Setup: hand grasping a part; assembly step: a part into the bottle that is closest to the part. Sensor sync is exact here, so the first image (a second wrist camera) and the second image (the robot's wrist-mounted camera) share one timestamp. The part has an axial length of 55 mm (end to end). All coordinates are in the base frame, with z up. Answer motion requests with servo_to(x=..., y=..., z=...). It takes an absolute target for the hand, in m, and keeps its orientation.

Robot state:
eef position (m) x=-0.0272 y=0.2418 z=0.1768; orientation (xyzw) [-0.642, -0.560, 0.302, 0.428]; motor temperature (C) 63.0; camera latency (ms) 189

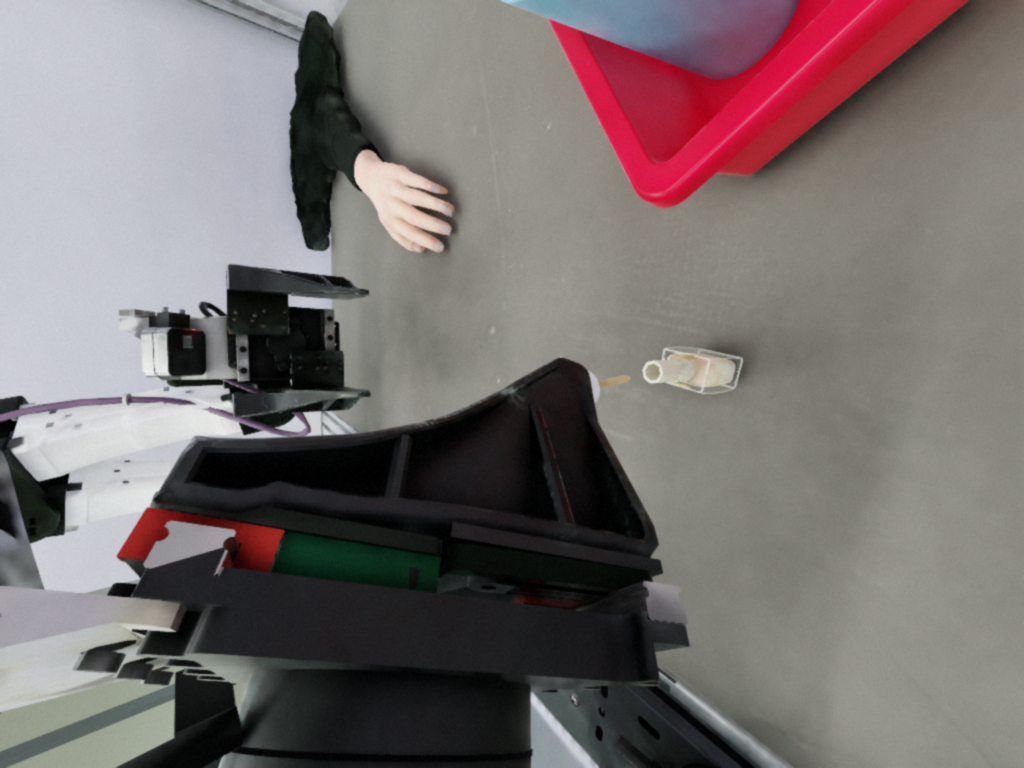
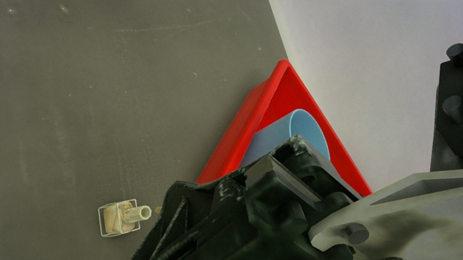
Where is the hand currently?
x=-0.0272 y=0.2418 z=0.1768
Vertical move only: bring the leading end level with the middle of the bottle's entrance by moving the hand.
servo_to(x=-0.0272, y=0.2418, z=0.1584)
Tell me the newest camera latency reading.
189 ms
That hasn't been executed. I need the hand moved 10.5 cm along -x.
servo_to(x=-0.1322, y=0.2418, z=0.1768)
